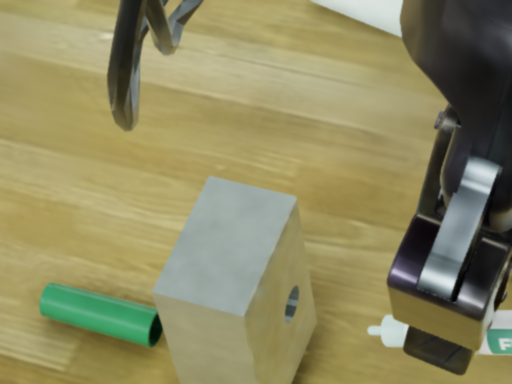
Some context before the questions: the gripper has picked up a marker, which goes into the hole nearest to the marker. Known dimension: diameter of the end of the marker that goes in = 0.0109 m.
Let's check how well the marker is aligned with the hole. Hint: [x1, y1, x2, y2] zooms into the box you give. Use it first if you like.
[210, 184, 410, 384]
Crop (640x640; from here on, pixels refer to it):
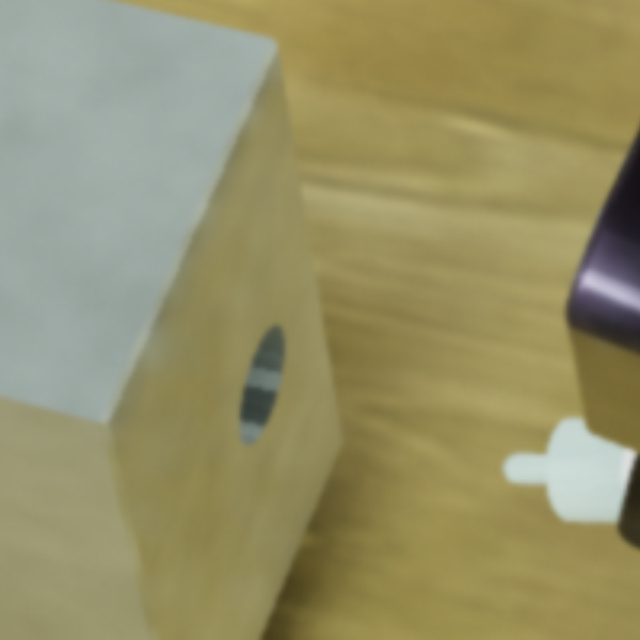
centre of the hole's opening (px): (262, 385)
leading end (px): (505, 468)
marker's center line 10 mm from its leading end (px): (588, 470)
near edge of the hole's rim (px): (245, 380)
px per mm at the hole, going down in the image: 9.3
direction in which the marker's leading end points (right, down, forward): [-0.84, 0.03, 0.55]
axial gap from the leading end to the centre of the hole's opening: 28.1 mm
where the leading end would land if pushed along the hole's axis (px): (259, 404)
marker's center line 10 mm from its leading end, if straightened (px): (594, 492)
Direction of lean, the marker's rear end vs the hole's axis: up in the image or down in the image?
up
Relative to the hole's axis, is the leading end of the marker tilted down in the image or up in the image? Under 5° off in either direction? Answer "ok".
down
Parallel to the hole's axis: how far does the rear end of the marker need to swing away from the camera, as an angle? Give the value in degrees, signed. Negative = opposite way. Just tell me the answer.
+17
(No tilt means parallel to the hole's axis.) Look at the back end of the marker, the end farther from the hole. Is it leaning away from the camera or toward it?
Toward it
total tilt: 21°
